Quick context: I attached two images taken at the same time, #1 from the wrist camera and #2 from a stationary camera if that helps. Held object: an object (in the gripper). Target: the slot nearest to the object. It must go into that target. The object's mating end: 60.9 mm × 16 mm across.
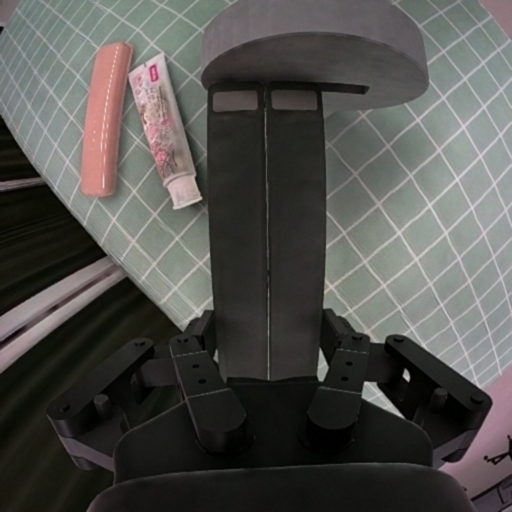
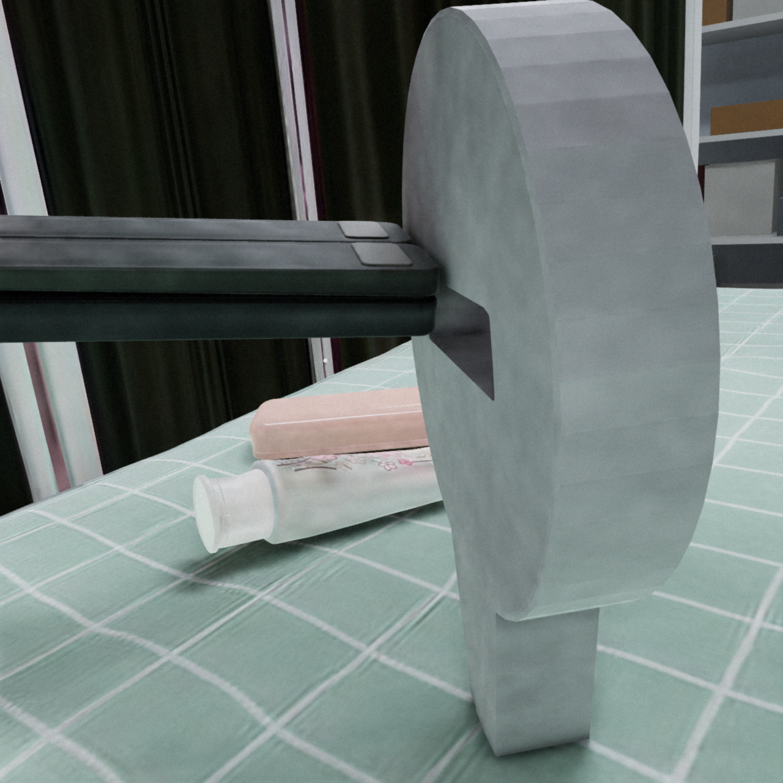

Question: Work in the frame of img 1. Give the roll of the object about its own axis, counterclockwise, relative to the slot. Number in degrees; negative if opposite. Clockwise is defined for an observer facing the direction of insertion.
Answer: -8
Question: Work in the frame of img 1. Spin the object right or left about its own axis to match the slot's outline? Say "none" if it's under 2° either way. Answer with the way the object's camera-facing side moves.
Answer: Left
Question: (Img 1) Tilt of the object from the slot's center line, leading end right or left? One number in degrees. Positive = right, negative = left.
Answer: -1
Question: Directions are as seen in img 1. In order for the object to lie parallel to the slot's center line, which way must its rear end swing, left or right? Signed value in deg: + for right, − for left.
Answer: -1
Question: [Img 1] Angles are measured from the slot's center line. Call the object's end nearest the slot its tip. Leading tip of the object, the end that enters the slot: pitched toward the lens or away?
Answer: Away
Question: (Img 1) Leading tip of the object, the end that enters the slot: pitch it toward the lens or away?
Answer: Toward the lens
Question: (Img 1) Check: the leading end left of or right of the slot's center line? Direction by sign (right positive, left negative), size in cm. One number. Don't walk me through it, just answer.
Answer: -2.86
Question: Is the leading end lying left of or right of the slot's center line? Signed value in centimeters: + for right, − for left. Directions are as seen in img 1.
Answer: -2.86
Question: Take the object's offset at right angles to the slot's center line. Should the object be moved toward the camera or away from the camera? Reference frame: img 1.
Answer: away from the camera
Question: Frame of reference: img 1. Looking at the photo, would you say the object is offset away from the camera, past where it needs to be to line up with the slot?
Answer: No
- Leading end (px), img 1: (264, 85)
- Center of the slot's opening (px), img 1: (315, 86)
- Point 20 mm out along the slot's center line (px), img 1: (316, 118)
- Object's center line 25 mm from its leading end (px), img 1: (265, 126)
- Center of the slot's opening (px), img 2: (453, 327)
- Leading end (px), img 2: (415, 271)
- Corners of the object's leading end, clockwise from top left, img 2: (397, 222), (443, 269), (438, 335), (395, 274)
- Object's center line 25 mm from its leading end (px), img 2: (319, 271)
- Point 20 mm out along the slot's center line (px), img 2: (366, 337)
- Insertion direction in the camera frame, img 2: [0.98, -0.13, 0.12]
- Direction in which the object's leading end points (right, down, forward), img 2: [0.98, -0.02, 0.17]
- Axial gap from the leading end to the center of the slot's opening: 0.26 cm
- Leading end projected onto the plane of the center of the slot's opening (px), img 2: (425, 270)
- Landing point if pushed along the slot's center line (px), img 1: (264, 81)
